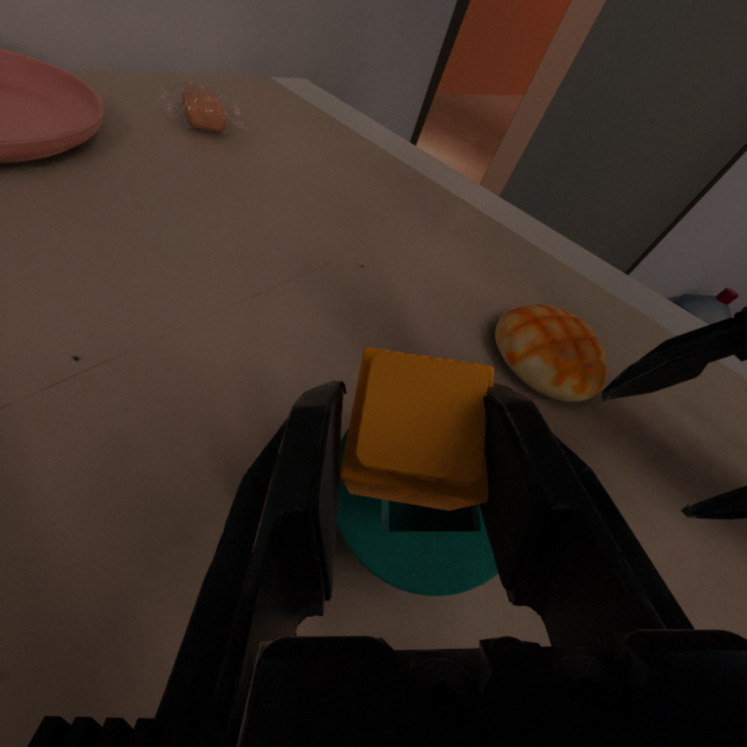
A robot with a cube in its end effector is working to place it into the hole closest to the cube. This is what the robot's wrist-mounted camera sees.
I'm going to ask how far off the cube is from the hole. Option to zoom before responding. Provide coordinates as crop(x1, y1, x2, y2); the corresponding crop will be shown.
crop(320, 340, 530, 550)
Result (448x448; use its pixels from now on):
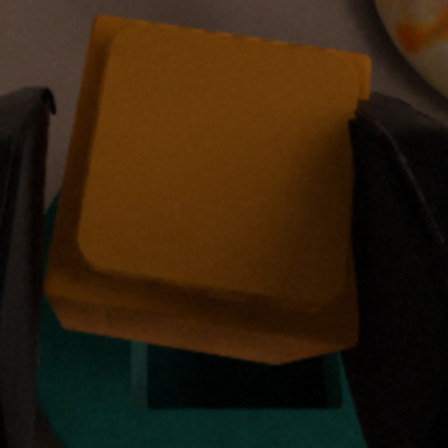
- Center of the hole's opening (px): (230, 300)
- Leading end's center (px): (184, 235)
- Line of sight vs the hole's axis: 7 deg
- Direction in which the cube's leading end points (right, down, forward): [-0.01, 0.38, 0.93]
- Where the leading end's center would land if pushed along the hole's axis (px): (190, 258)
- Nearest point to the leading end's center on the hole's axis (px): (228, 282)
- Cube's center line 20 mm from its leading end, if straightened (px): (174, 203)
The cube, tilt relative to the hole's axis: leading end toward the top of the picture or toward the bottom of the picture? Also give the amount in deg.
1 deg up
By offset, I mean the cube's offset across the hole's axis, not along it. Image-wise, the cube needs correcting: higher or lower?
Lower
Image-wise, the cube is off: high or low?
High
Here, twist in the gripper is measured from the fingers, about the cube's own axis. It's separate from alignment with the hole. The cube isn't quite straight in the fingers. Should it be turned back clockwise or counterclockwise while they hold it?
It should be turned back counterclockwise, 9 degrees.
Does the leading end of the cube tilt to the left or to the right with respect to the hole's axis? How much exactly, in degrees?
9 deg left
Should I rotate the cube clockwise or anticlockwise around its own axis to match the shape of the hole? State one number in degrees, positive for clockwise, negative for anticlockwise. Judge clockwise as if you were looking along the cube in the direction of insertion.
-9
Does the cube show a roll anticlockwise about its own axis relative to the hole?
No
